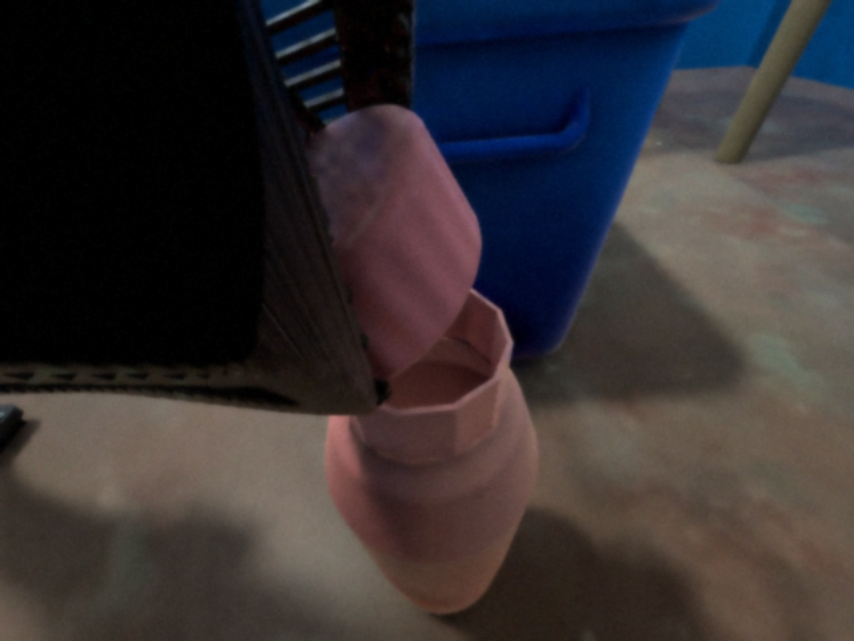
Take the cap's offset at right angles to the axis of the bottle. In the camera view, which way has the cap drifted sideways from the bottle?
To the left
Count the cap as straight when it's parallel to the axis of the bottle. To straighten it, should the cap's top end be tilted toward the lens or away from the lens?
Away from the lens, 7 degrees.
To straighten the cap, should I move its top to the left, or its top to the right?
Top to the right
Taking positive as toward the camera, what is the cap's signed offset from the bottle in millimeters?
-2.4 mm
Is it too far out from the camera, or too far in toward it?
Too far out from the camera, 2.4 mm.
